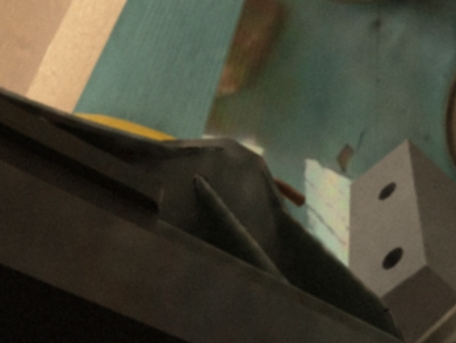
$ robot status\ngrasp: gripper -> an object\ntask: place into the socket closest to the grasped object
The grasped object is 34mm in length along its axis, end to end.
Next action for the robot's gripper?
Swing the object's back end 10° up in the image and 14° away from the camera, pivoting on its leading end. Move the object 5 mm up in the image and 6 mm towards the camera. Then guide it straight in.

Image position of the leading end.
(301, 201)

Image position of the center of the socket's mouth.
(392, 258)

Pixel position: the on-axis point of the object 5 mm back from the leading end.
(288, 193)

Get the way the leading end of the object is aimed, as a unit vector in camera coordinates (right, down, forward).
[0.75, 0.51, 0.42]

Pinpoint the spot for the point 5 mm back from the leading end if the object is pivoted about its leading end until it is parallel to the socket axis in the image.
(288, 189)

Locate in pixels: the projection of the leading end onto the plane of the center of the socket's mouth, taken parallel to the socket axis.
(374, 265)

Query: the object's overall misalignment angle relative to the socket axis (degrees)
17°
